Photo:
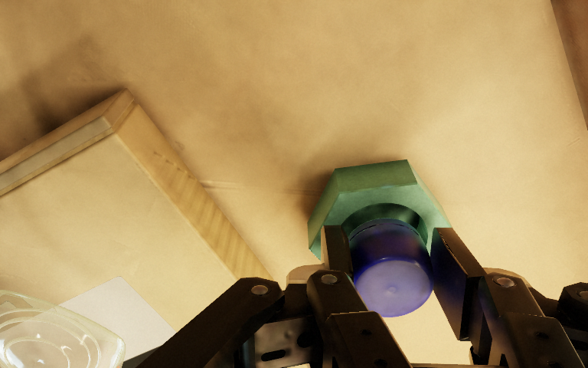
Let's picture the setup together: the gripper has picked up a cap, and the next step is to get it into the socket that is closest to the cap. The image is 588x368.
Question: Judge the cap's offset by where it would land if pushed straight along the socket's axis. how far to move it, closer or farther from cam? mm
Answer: closer, 2 mm

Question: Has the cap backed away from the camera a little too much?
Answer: Yes
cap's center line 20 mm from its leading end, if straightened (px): (392, 286)
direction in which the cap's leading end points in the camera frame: [0.01, -0.51, 0.86]
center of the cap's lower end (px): (382, 249)
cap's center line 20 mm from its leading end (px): (391, 286)
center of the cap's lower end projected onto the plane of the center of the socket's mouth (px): (381, 246)

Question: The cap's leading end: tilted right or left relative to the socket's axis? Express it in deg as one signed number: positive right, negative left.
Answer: +1

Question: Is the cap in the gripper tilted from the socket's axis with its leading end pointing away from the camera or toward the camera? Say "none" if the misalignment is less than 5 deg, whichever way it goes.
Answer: none
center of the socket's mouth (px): (381, 241)
